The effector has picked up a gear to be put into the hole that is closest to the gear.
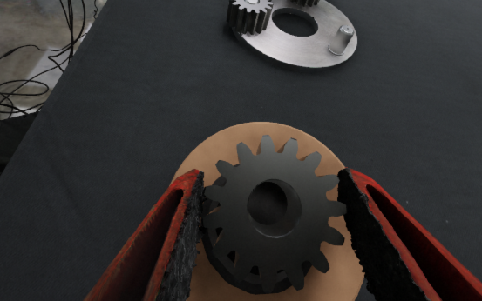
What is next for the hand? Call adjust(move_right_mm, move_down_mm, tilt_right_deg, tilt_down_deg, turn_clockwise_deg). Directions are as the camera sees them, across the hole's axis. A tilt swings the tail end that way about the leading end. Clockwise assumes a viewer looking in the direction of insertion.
adjust(-3.6, 6.8, -7, -4, 0)
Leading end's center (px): (266, 202)
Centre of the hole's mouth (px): (259, 221)
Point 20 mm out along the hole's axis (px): (255, 223)
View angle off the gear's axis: 6 degrees
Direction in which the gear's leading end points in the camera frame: [0.00, 0.32, 0.95]
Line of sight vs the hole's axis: 4 degrees
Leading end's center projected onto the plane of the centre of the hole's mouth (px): (268, 203)
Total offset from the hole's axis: 7.7 mm
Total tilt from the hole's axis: 8 degrees
